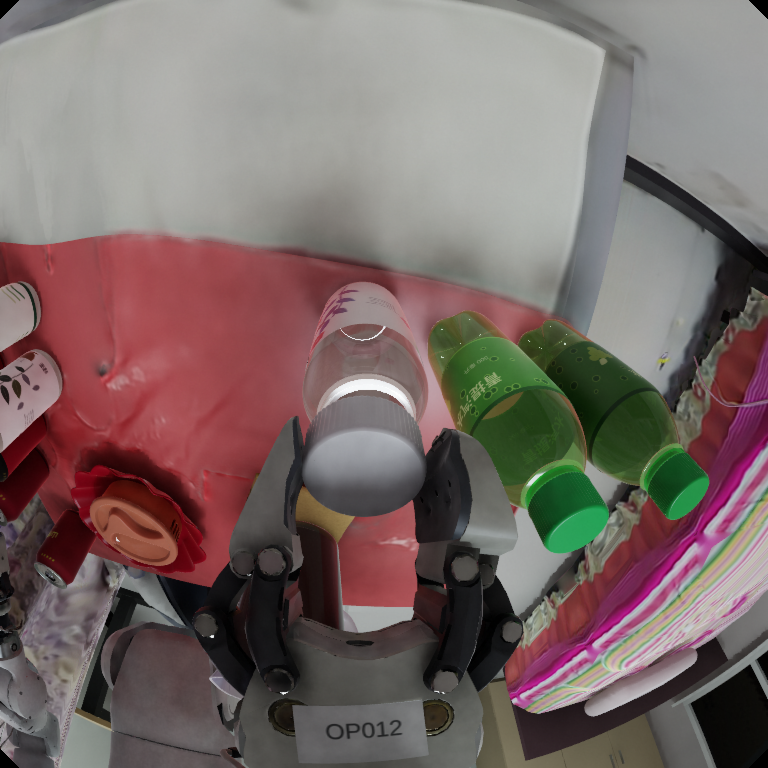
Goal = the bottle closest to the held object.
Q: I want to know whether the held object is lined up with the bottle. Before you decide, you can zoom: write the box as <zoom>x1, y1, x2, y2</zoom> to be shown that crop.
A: <zoom>180, 320, 440, 580</zoom>
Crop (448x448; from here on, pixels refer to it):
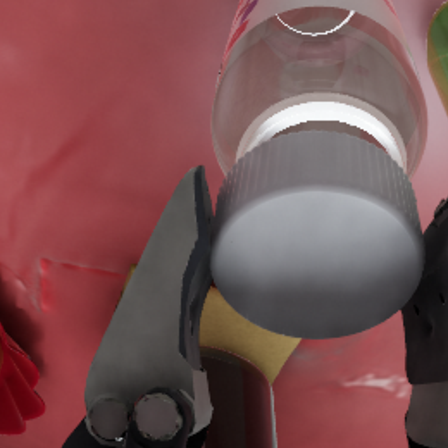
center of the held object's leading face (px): (316, 215)
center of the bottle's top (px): (322, 184)
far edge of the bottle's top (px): (324, 249)
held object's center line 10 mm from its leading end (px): (316, 246)
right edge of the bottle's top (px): (407, 181)
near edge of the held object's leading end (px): (313, 128)
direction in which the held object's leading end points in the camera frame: [-0.05, -0.48, 0.87]
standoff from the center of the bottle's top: 21.7 mm
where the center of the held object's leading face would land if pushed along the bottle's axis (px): (314, 160)
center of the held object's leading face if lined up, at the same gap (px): (324, 240)
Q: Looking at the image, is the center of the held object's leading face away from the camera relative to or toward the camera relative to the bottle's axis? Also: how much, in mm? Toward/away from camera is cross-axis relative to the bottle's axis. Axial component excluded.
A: 7.0 mm toward
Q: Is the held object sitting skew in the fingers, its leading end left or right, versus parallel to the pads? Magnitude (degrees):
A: 0.3° left
